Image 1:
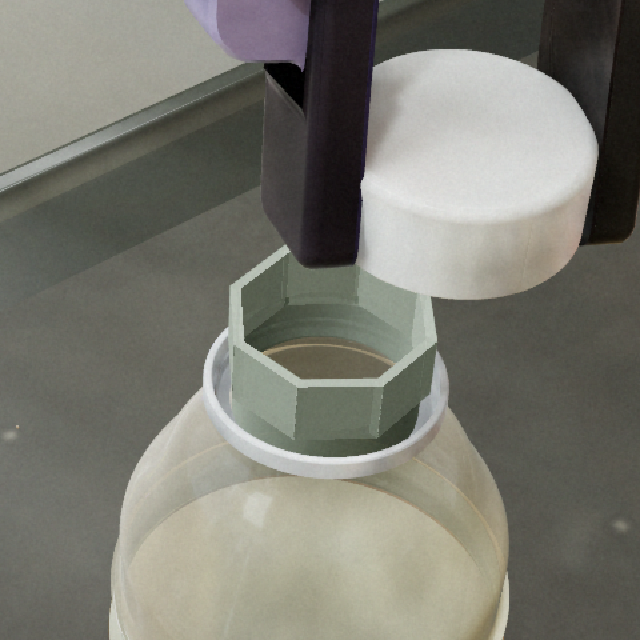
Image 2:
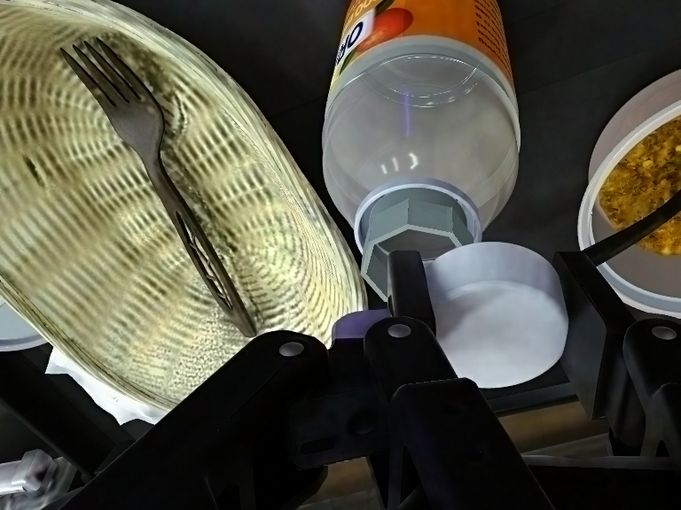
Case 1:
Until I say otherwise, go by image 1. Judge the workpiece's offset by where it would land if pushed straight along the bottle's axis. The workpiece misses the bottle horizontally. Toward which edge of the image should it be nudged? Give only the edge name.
left

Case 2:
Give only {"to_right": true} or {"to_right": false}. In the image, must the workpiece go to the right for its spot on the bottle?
{"to_right": false}

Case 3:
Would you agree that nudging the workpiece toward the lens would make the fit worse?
No

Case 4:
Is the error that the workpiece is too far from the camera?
Yes

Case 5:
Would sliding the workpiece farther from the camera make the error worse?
Yes
